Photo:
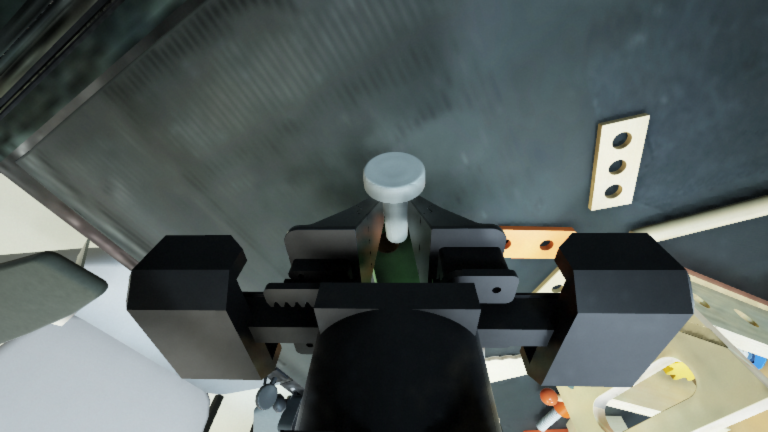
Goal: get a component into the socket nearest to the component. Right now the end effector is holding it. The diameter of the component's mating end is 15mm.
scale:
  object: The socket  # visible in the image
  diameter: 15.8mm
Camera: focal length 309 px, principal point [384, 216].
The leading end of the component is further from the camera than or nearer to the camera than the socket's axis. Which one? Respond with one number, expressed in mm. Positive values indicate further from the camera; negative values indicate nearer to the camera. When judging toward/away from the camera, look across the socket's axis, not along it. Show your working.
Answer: Leading end at [396, 235], socket at [387, 242]
Gap along the axis ≈ 5.2 mm
Pushed straight in, it lands at [397, 240]
Its miss has a component of 1.9 px further from the camera
Scale that way ≈ 1.23 px/mm
Offset = 1.9 / 1.23 = 1.5 mm
=> +1.5
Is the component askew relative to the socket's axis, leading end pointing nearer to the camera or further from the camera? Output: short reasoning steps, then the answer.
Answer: Leading end at [396, 235]
50 mm back along its center line: [394, 175]
If it were straight, that would be at [394, 178]
The difference has a component of 3.3 px further from the camera
At about 1.28 px/mm, that's 3.3 / 1.28 = 2.6 mm
Its tail end leans asin(2.6 / 50) = 3° that way, so its leading end points nearer to the camera
=> Nearer
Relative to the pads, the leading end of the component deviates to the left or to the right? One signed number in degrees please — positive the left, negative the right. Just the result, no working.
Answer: -1
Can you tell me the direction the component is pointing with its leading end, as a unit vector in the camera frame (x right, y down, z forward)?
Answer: [0.06, 0.69, 0.72]
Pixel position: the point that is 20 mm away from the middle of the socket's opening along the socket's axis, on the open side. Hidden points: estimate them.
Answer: [385, 223]
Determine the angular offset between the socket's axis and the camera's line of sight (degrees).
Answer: 36°
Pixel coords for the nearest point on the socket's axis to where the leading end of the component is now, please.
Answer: [386, 237]
